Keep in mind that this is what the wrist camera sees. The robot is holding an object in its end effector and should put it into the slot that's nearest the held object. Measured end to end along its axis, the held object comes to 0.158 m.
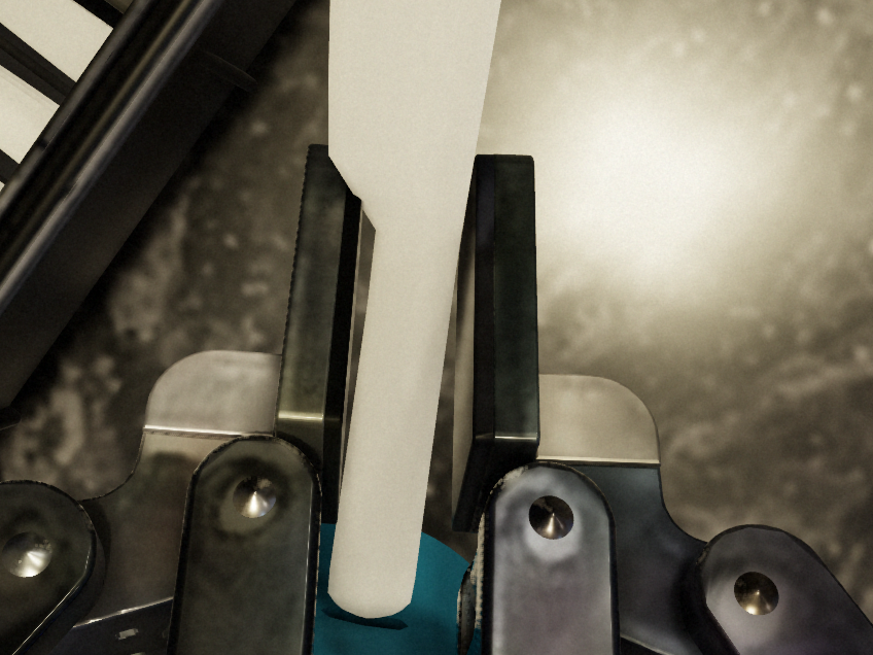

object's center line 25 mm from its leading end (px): (376, 519)
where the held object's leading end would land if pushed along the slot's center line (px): (366, 618)
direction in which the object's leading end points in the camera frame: [-0.08, 0.72, 0.69]
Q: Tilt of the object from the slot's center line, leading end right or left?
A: right
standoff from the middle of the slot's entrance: 1.0 mm
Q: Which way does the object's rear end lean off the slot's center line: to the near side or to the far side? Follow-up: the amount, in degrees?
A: 14 degrees to the near side
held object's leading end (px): (367, 613)
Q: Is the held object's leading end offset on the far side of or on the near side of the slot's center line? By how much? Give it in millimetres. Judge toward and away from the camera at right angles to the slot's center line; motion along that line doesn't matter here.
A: 0.2 mm to the far side
